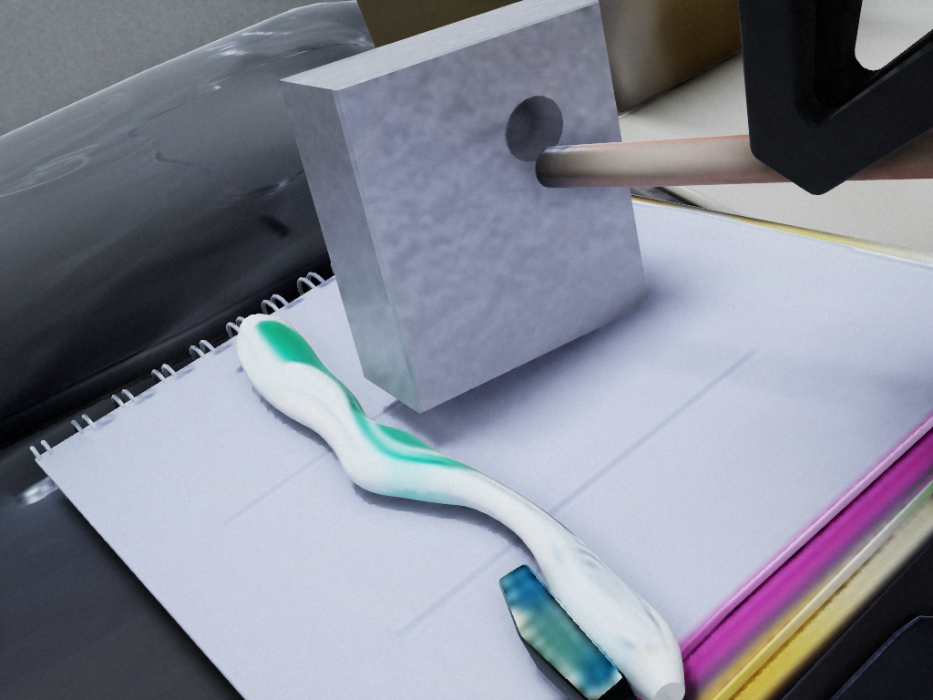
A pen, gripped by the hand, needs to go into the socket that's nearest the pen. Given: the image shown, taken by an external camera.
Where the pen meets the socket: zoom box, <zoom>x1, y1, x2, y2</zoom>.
<zoom>460, 10, 680, 230</zoom>
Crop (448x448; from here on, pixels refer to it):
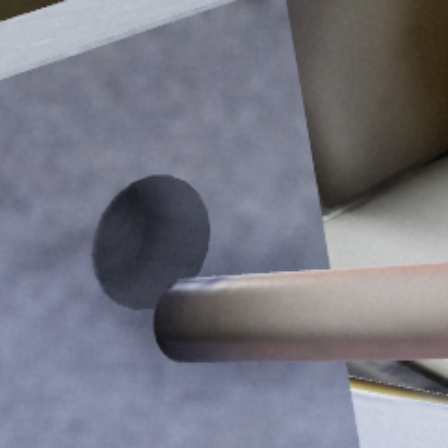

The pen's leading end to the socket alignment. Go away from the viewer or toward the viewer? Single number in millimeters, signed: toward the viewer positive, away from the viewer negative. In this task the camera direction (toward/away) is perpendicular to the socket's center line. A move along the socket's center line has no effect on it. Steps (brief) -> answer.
Leading end at [183, 320], socket at [152, 242]
Gap along the axis ≈ 3.1 mm
Pushed straight in, it lands at [166, 316]
Its miss has a component of 29.6 px away from the viewer
Scale that way ≈ 7.84 px/mm
Offset = 29.6 / 7.84 = 3.8 mm
Answer: 3.8

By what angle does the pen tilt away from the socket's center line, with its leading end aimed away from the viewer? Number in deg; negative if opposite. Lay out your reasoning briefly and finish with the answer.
Leading end at [183, 320]
30 mm back along its center line: [411, 311]
If it were straight, that would be at [364, 361]
The difference has a component of 41.0 px away from the viewer
At about 8.14 px/mm, that's 41.0 / 8.14 = 5.0 mm
Its rear end leans asin(5.0 / 30) = 10° that way, so its leading end points toward the viewer
Answer: -10

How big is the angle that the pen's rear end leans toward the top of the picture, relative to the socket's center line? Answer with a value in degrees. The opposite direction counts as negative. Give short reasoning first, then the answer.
Leading end at [183, 320]
30 mm back along its center line: [411, 311]
If it were straight, that would be at [364, 361]
The difference has a component of 58.6 px toward the top of the picture
At about 10.77 px/mm, that's 58.6 / 10.77 = 5.4 mm
Its rear end leans asin(5.4 / 30) = 10° that way, so its leading end points toward the bottom of the picture
Answer: 10
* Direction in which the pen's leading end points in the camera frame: [-0.67, -0.09, 0.74]
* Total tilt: 14°
